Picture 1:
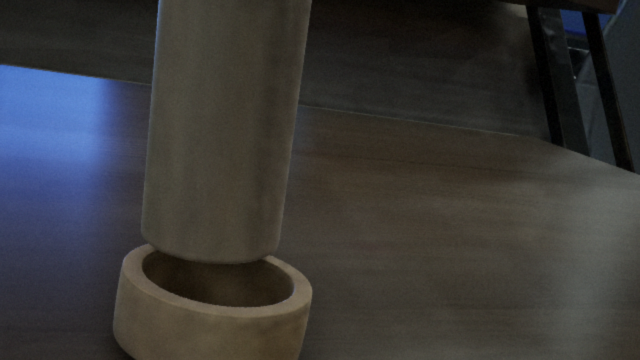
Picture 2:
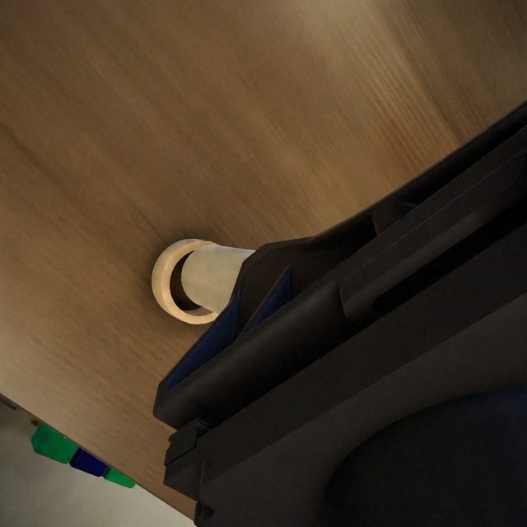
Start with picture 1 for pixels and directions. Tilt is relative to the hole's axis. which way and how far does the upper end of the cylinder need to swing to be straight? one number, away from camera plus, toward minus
+3°

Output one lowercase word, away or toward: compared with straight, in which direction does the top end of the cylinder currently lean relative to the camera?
toward

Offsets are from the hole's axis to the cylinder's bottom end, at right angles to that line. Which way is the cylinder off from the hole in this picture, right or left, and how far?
Left, 3.3 mm

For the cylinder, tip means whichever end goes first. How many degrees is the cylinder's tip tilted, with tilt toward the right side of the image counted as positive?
3°

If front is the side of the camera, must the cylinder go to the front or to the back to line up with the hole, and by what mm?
To the front, 3.0 mm.

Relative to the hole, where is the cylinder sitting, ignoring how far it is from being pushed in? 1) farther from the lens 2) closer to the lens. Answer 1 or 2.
1

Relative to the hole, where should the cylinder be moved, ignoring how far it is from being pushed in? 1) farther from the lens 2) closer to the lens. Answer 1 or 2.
2
